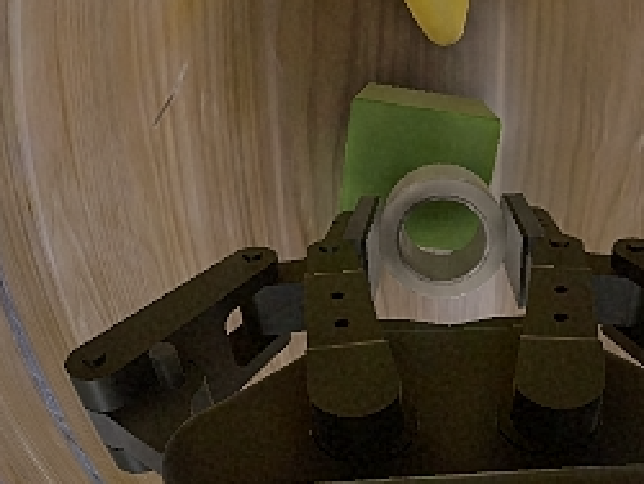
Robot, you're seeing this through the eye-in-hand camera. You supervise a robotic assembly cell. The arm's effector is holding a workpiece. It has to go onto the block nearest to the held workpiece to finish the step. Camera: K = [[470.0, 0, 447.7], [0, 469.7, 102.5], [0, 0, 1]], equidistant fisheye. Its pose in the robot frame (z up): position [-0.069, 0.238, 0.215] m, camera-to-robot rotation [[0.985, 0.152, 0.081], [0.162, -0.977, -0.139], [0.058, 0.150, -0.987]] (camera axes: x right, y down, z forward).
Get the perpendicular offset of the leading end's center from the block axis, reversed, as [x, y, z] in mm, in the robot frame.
[-9.8, 8.7, 0.0]
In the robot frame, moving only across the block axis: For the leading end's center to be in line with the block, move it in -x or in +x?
-x
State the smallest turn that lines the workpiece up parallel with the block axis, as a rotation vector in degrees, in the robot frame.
[6, 2, 0]
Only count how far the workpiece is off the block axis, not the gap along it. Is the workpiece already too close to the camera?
No
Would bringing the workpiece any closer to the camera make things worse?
No
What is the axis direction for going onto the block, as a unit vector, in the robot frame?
[0.00, 0.00, -1.00]
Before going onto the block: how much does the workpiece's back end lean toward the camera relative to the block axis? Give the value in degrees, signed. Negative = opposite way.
6
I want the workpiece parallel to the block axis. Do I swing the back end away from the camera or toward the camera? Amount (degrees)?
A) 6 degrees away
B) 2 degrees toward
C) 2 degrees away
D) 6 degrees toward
A
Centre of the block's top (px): (416, 181)
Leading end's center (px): (441, 219)
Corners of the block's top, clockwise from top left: (351, 97), (503, 120), (477, 255), (336, 235)
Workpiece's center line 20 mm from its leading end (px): (442, 237)
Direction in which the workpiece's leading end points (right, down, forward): [-0.04, -0.05, 1.00]
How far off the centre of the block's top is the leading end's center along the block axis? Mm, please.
Hard to tell from this far: roughly 9 to 27 mm. A closer look would settle it.
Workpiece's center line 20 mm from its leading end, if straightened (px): (444, 243)
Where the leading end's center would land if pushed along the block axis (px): (439, 206)
